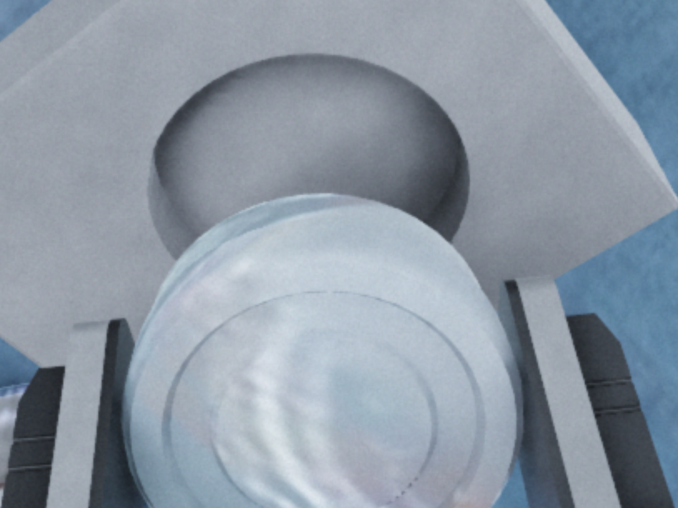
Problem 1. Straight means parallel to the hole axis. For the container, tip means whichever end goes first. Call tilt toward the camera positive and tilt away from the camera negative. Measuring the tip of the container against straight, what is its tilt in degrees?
-14°

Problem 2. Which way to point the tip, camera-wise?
Toward the camera.

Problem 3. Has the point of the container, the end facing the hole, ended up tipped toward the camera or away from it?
Away from it
